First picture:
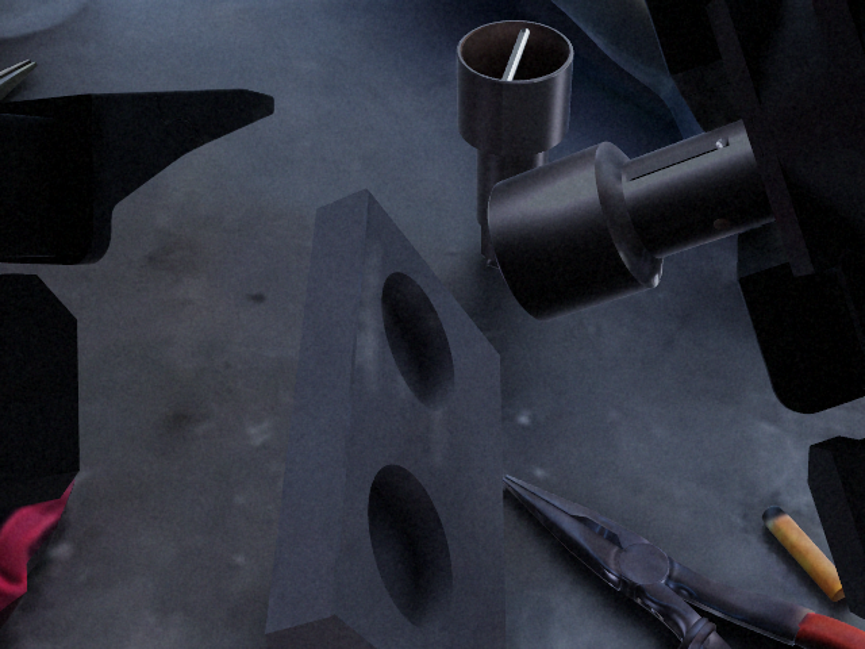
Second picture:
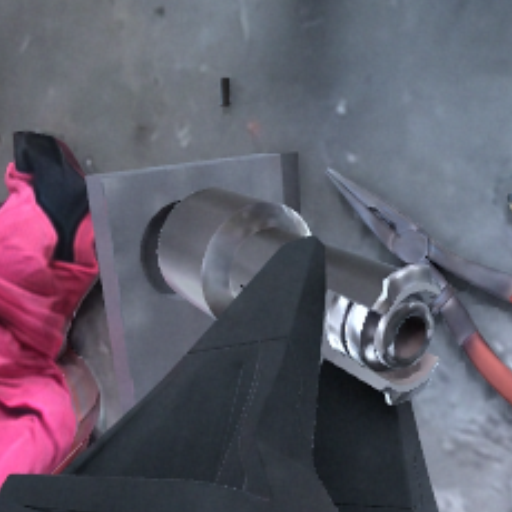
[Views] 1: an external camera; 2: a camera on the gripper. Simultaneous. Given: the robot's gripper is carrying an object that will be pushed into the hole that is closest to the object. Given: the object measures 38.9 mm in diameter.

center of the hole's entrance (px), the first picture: [419, 341]
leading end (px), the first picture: [524, 251]
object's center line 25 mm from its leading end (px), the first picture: [609, 221]
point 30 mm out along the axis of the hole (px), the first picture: [516, 306]
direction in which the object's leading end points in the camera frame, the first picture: [-0.84, 0.28, 0.47]
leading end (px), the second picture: [211, 245]
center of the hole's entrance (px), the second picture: [187, 250]
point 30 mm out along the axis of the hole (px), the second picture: [227, 260]
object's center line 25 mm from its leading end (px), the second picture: [251, 263]
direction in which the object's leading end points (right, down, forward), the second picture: [-0.54, -0.23, 0.81]
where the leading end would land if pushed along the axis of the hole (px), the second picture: [162, 233]
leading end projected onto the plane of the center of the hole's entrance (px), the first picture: [402, 297]

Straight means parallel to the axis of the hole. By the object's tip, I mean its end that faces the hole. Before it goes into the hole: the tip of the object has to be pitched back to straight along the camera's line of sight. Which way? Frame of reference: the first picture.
Toward the lens

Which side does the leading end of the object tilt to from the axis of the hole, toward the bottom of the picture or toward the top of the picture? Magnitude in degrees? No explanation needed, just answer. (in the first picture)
1° up

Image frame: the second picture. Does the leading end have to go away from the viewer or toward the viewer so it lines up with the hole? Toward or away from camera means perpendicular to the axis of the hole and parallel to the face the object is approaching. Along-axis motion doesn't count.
away

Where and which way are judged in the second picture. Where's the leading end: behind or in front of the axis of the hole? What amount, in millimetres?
12.5 mm in front
